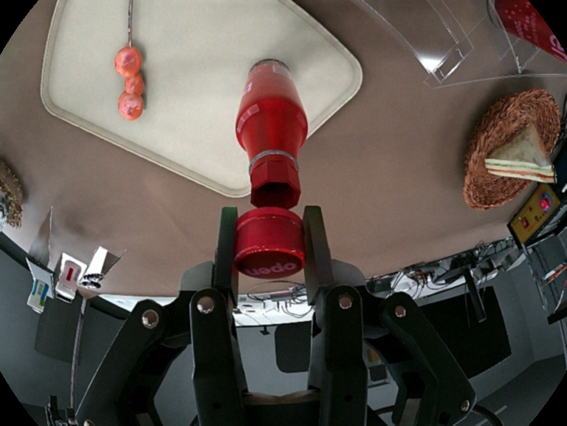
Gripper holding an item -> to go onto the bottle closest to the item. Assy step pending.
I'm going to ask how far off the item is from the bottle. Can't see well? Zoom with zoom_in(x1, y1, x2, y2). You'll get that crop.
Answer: zoom_in(200, 150, 340, 290)
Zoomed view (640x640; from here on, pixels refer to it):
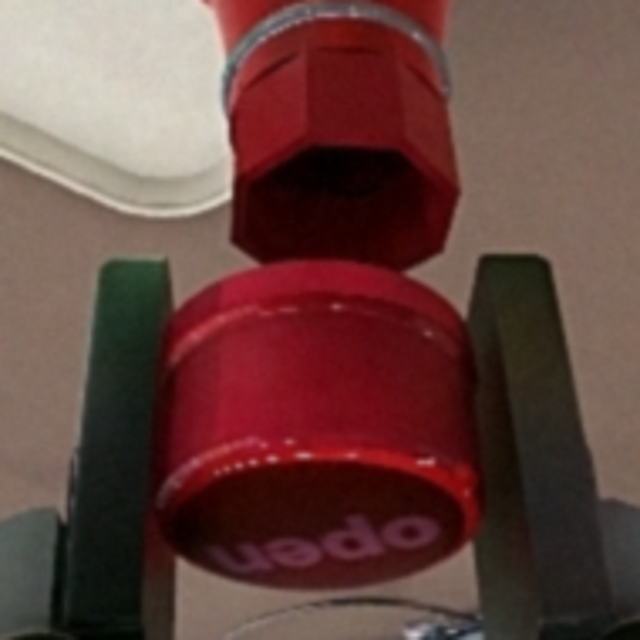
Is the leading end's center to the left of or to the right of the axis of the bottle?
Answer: Left
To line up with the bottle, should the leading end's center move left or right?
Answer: Right
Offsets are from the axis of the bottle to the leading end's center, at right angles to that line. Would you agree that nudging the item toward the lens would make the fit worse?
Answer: No
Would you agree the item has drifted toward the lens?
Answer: No
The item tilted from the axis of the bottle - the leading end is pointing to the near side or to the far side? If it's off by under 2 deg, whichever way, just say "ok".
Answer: ok
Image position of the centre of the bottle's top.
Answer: (343, 217)
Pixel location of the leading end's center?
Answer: (315, 364)
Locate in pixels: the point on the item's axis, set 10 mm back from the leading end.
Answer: (317, 458)
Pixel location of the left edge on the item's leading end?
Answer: (159, 369)
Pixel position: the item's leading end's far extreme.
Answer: (321, 446)
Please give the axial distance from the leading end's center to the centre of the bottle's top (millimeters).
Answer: 16.3 mm
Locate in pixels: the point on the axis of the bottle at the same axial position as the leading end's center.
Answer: (350, 350)
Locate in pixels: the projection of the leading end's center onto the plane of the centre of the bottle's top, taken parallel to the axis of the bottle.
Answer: (311, 232)
